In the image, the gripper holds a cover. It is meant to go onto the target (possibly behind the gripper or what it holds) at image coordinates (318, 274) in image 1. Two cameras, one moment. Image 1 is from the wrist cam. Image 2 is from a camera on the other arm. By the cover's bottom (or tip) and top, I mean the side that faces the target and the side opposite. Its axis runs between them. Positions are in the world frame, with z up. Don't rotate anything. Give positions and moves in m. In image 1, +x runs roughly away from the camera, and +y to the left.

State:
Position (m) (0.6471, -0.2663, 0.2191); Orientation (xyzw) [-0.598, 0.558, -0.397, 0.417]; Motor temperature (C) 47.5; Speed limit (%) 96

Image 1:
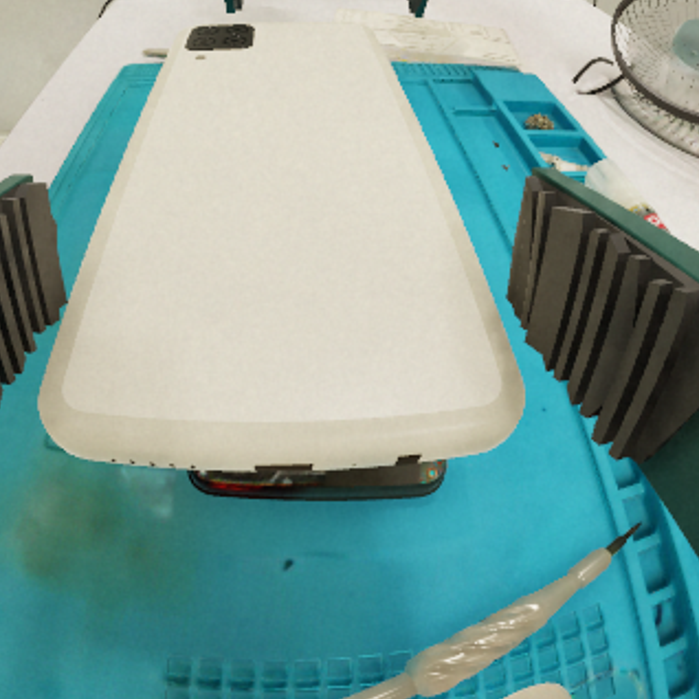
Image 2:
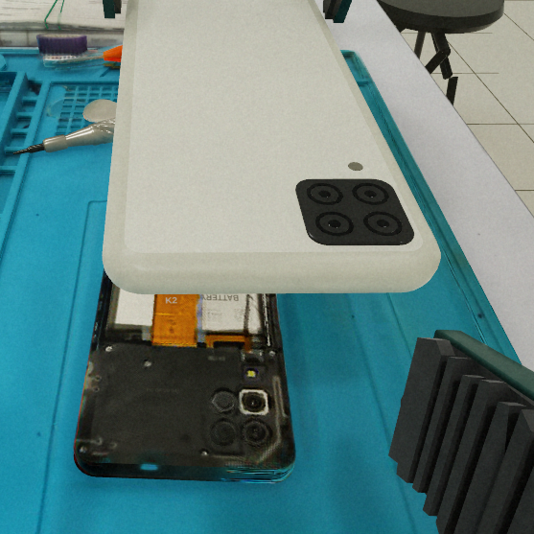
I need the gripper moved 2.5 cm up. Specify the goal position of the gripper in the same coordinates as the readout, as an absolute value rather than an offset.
(0.6471, -0.2663, 0.2441)
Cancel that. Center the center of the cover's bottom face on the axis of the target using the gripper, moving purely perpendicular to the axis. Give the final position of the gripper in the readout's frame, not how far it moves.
(0.6642, -0.2796, 0.2191)
